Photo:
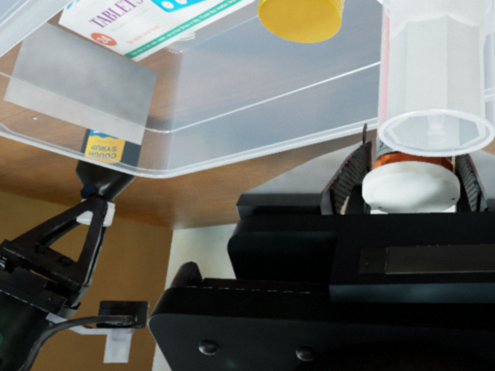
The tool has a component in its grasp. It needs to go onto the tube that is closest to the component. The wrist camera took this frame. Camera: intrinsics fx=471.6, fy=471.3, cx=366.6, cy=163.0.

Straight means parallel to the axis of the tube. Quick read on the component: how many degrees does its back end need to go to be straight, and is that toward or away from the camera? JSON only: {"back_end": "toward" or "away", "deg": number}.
{"back_end": "away", "deg": 10}
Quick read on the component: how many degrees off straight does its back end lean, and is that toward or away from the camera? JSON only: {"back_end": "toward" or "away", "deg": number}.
{"back_end": "toward", "deg": 10}
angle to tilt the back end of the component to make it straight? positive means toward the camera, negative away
-10°
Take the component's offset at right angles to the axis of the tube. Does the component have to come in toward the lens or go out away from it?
out
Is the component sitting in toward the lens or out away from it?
in
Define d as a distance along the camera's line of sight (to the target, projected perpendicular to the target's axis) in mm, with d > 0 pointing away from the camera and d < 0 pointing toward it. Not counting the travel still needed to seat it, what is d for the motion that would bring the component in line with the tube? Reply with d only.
2.2
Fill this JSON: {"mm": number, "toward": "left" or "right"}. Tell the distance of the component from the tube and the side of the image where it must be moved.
{"mm": 0.7, "toward": "right"}
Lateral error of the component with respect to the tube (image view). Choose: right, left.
Left
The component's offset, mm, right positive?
-0.7 mm
